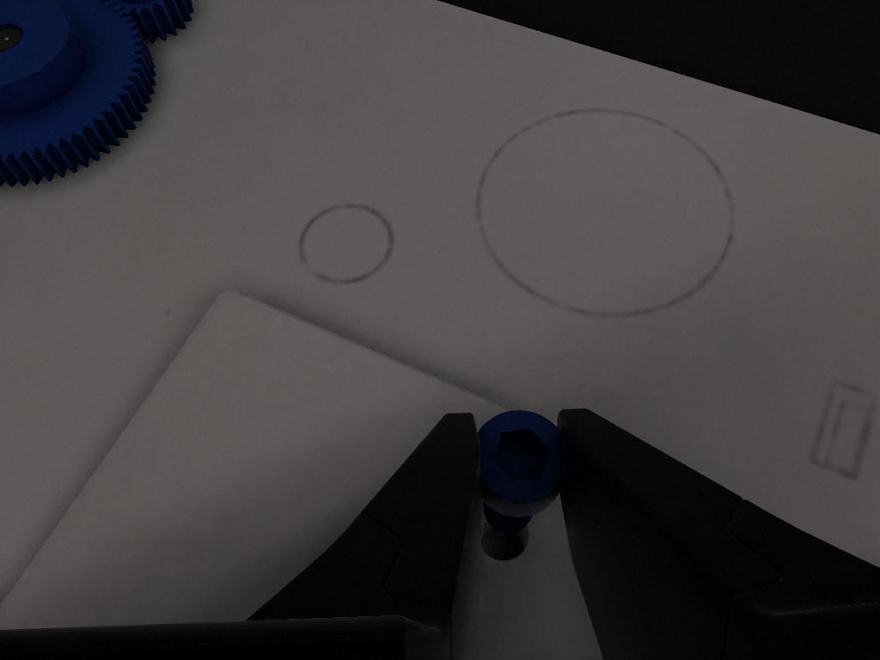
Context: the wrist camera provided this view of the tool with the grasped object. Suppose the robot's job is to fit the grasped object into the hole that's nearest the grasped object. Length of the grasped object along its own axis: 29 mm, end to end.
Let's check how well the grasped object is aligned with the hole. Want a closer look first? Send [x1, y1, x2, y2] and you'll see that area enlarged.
[430, 400, 600, 570]
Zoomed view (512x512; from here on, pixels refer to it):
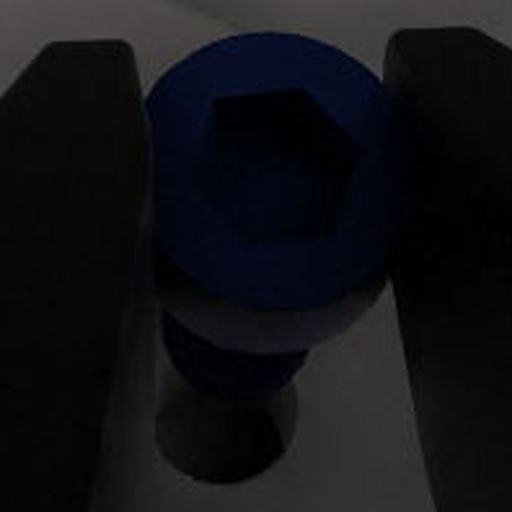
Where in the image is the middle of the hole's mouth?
(220, 405)
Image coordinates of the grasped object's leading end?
(235, 326)
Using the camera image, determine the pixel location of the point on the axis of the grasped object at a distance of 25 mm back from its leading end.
(268, 188)
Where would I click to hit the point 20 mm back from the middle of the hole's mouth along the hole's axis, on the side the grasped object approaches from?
(230, 316)
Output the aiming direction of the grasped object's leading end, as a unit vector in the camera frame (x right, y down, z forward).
[0.02, 0.46, 0.89]
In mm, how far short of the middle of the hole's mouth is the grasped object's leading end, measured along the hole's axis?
Can't tell exactly from nearly end-on: probably 2 to 18 mm. A side view would help.
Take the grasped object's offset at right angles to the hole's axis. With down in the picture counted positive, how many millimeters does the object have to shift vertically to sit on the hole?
1.5 mm
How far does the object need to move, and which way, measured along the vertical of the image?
1.5 mm toward the bottom
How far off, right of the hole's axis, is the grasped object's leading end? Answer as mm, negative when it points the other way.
0.6
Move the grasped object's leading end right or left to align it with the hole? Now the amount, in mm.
Left, 0.6 mm
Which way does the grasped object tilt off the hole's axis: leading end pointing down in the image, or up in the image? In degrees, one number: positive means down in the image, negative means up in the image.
-1
